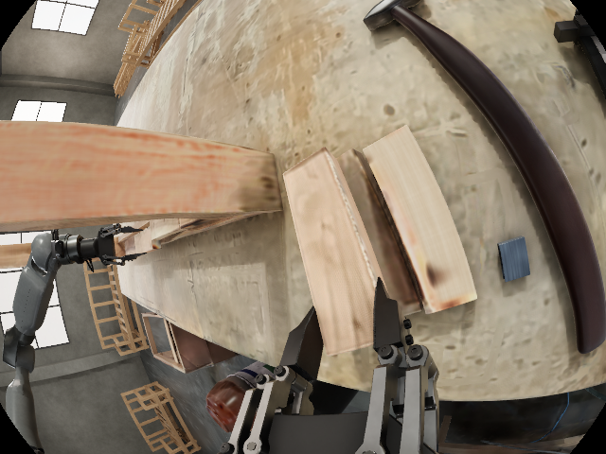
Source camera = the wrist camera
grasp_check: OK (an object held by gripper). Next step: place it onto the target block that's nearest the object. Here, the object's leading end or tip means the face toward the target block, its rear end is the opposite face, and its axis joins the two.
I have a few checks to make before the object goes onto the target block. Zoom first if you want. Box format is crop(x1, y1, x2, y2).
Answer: crop(160, 100, 480, 420)
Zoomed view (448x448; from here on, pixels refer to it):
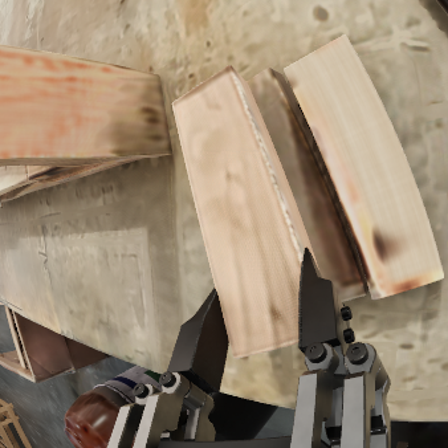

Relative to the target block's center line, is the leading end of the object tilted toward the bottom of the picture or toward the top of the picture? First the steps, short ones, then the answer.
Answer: Leading end at (252, 203)
20 mm back along its center line: (235, 194)
If it were straight, that would be at (235, 208)
The difference has a component of 13.3 px toward the top of the picture
At about 1.98 px/mm, that's 13.3 / 1.98 = 6.7 mm
Its rear end leans asin(6.7 / 20) = 20° that way, so its leading end points toward the bottom of the picture
So: down

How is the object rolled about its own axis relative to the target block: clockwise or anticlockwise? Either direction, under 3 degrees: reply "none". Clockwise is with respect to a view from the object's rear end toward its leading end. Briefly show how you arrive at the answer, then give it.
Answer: Across its leading end, its midline runs from (218, 220) to (289, 185)
Matched to the target block, that would run from (217, 217) to (290, 188)
So it's rolled about 4° anticlockwise
So: anticlockwise

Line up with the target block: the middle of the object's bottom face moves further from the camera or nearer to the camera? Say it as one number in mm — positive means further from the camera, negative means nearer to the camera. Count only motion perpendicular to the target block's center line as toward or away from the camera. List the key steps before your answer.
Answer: Leading end at (252, 203), target block at (286, 192)
Gap along the axis ≈ 34.7 mm
Pushed straight on, it lands at (276, 197)
Its miss has a component of 10.4 px further from the camera
Scale that way ≈ 1.44 px/mm
Offset = 10.4 / 1.44 = 7.2 mm
So: -7.2

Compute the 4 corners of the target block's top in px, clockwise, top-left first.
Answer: (210, 103), (269, 65), (367, 295), (295, 315)

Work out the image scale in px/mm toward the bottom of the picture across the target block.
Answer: 1.6

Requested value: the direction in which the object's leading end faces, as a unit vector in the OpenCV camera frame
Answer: [0.56, 0.30, 0.77]

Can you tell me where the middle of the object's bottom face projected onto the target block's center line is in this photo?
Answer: (263, 198)
